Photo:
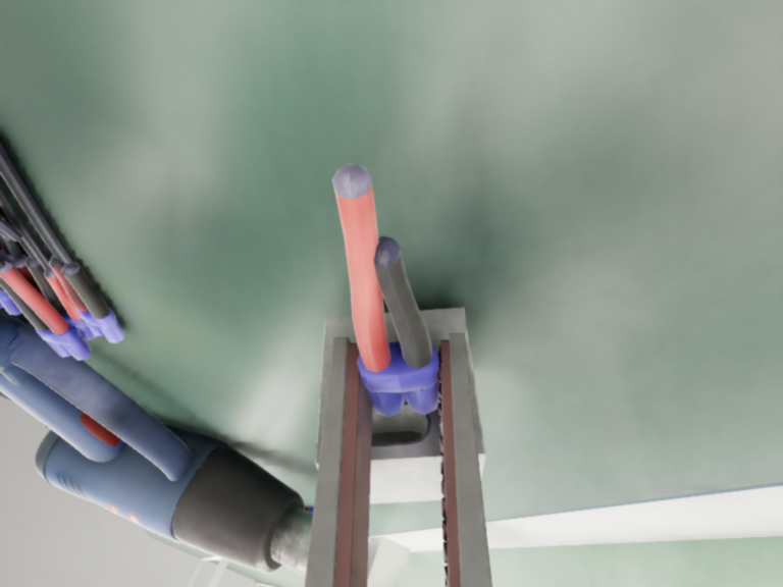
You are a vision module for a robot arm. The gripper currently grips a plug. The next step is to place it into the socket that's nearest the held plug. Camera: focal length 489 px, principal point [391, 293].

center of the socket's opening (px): [389, 424]
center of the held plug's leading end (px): [406, 401]
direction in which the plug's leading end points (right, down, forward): [0.10, 0.57, 0.81]
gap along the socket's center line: 1 mm
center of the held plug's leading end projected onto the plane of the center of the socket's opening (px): [406, 403]
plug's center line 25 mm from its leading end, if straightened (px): [399, 351]
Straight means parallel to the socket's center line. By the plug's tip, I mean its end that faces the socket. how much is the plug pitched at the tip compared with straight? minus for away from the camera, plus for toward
-3°
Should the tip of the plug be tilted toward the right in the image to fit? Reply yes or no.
no
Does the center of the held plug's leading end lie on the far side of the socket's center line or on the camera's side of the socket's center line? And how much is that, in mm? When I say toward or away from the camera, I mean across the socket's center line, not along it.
5 mm to the far side
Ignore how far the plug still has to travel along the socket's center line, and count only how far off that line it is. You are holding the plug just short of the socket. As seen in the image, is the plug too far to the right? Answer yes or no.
Yes
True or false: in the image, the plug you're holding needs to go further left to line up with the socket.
True
